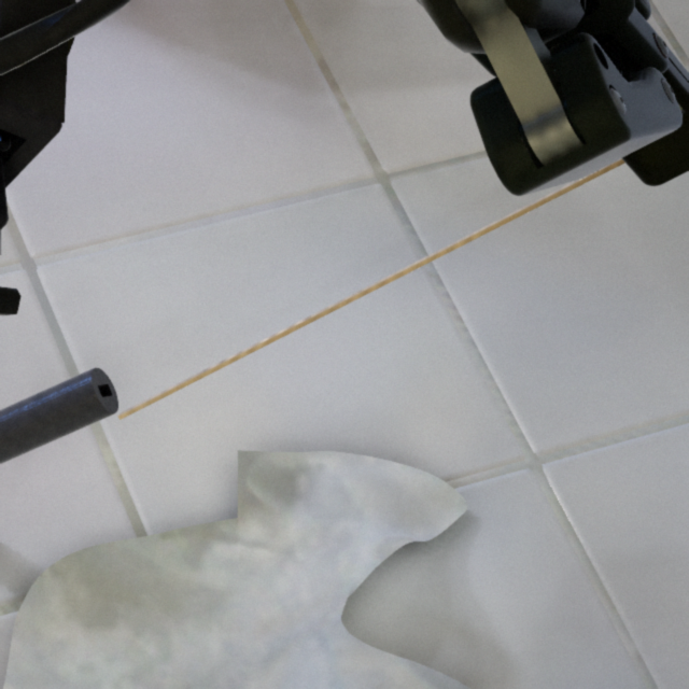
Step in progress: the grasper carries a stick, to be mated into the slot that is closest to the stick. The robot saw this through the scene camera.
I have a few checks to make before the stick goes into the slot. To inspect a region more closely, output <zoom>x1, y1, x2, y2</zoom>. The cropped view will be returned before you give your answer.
<zoom>70, 320, 210, 460</zoom>
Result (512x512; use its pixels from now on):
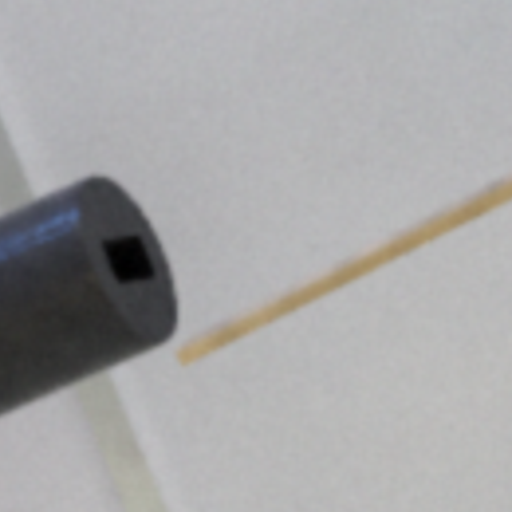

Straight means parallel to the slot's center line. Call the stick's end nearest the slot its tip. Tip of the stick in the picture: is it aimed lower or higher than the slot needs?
lower

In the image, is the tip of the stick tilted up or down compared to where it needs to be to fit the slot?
down

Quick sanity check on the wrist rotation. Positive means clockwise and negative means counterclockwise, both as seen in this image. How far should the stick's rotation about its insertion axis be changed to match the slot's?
13°

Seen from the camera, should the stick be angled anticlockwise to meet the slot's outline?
No

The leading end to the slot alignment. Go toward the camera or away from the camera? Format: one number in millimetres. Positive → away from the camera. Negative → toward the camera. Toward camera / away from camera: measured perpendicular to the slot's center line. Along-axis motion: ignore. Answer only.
+3.1

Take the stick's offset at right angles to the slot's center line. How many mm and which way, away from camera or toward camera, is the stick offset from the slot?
3.1 mm toward the camera.

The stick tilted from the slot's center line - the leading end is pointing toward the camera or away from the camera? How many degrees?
Away, 2 degrees

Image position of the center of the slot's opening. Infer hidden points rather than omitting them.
(128, 259)

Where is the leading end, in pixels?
(187, 351)

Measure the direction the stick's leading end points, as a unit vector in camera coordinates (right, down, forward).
[-0.84, 0.42, 0.34]

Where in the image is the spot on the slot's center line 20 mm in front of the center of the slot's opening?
(378, 148)

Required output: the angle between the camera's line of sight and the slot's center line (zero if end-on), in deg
67 degrees

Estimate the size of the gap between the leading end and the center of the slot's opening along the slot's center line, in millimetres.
2.5 mm

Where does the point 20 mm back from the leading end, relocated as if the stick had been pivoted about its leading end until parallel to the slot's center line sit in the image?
(438, 241)

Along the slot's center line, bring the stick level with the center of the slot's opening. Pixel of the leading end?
(156, 365)

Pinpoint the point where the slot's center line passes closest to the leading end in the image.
(159, 245)
